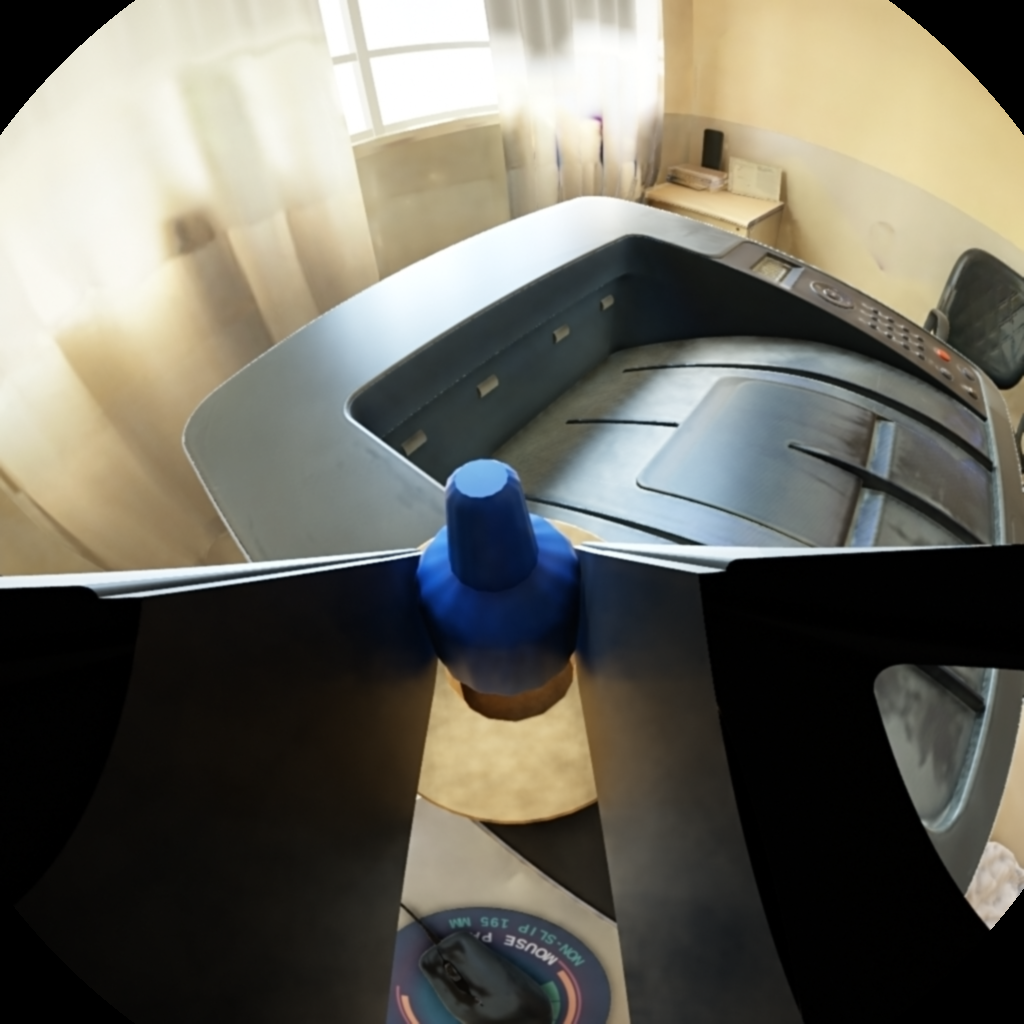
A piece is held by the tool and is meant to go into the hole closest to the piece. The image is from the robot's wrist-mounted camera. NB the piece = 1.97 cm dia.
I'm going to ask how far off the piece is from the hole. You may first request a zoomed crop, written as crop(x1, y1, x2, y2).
crop(220, 430, 700, 910)
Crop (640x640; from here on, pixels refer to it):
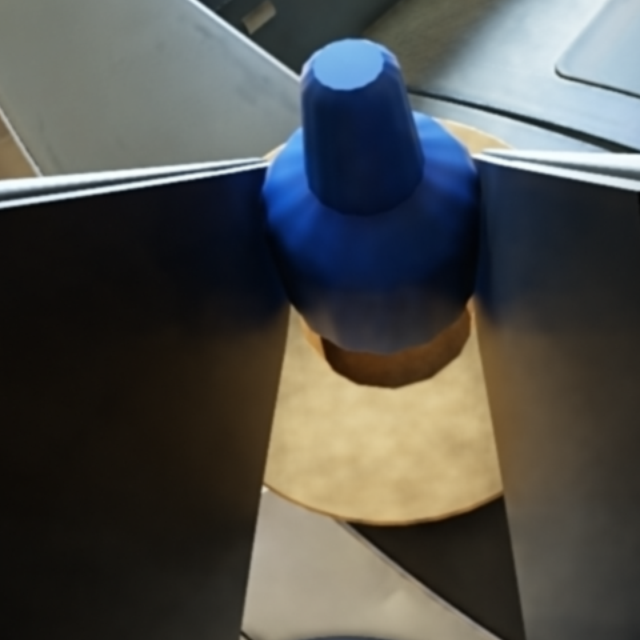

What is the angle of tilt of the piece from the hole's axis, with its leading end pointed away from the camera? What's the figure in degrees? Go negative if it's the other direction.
-5

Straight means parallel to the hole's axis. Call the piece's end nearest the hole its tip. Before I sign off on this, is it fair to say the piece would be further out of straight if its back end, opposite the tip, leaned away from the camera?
Yes

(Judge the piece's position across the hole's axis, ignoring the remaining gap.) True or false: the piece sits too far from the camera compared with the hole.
False

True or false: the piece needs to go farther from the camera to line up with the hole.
True

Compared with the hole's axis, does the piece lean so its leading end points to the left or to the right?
Left

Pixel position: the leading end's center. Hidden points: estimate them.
(380, 260)

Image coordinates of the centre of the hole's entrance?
(387, 299)

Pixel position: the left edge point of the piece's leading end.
(283, 281)

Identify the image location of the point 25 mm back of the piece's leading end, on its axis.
(353, 94)

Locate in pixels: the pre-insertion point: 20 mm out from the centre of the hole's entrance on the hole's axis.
(373, 247)

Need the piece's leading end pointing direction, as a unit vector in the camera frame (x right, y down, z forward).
[0.06, 0.65, 0.76]

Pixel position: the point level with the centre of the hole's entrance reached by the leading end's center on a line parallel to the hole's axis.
(394, 314)

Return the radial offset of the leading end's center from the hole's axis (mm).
2.3 mm
